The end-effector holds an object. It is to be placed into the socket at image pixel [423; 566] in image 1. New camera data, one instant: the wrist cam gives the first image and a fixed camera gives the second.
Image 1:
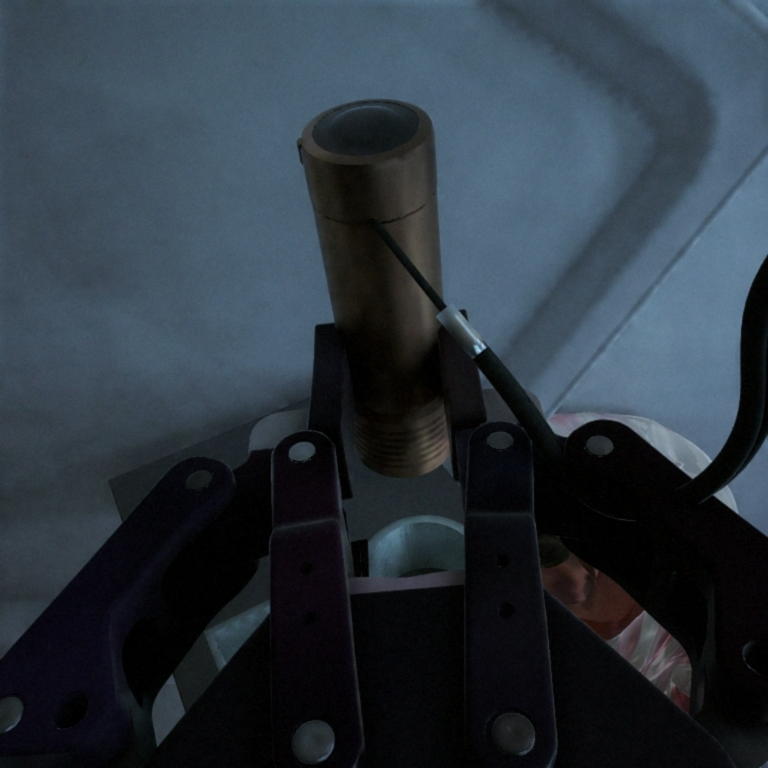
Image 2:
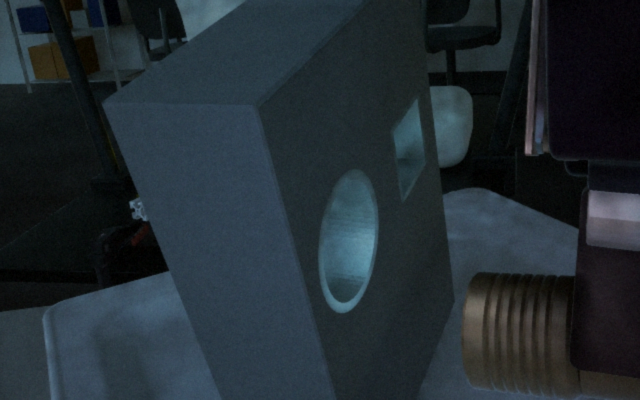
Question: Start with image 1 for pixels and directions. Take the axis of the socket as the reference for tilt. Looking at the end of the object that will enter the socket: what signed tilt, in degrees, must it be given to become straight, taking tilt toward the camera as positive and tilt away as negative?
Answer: 5°

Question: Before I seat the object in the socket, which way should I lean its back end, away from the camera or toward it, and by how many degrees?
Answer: Away from the camera, by 5 degrees.

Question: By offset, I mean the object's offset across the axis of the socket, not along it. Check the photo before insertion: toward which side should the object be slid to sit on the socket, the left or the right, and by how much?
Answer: The right, 0.8 mm

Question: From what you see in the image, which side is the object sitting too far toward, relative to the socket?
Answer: The left

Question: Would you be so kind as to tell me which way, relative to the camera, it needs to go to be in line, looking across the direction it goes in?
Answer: Toward the camera

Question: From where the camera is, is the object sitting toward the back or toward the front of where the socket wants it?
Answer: back

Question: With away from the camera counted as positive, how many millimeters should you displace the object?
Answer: -18.6 mm
